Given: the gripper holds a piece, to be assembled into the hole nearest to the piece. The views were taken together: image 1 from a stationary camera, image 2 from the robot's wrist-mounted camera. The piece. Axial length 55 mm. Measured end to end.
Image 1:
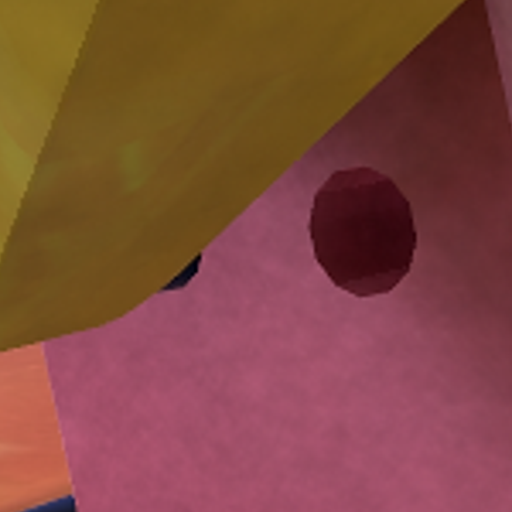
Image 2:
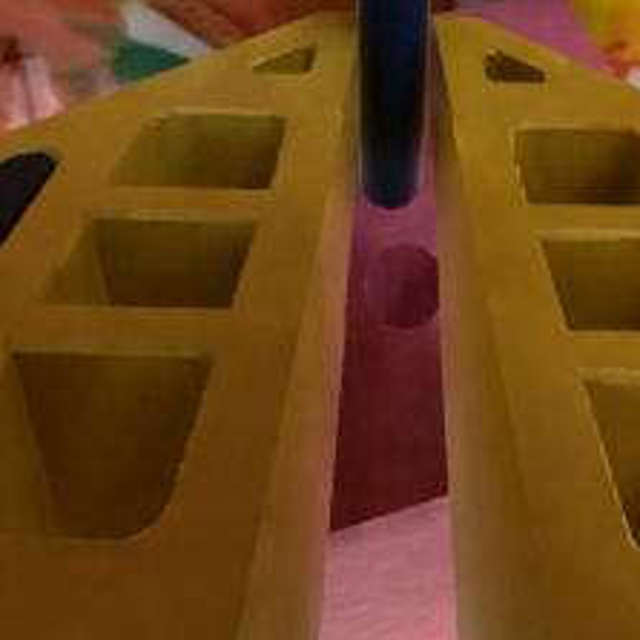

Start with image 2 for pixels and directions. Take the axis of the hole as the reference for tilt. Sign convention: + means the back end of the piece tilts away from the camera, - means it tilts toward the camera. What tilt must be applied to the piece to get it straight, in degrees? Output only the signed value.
+4
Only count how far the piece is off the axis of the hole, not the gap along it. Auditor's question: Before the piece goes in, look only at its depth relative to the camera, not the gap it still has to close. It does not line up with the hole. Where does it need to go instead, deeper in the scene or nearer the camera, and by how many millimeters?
Deeper in the scene, 2.8 mm
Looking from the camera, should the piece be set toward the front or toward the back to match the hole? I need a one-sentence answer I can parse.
It should be set toward the back.
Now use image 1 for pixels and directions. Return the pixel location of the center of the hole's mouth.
(361,231)
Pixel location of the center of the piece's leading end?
(170,240)
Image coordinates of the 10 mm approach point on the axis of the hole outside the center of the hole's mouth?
(281,249)
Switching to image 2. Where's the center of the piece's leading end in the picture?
(390,181)
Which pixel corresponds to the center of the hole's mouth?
(404,284)
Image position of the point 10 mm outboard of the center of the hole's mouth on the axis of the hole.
(405,235)
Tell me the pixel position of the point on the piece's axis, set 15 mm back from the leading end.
(391,95)
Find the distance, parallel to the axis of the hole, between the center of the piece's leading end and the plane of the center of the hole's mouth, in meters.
0.0242 m
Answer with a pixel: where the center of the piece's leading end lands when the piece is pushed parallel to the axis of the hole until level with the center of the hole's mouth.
(389,307)
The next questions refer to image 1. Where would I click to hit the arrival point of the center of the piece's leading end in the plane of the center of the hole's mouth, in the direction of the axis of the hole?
(381,198)
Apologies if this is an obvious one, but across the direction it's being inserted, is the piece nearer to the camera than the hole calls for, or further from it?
nearer
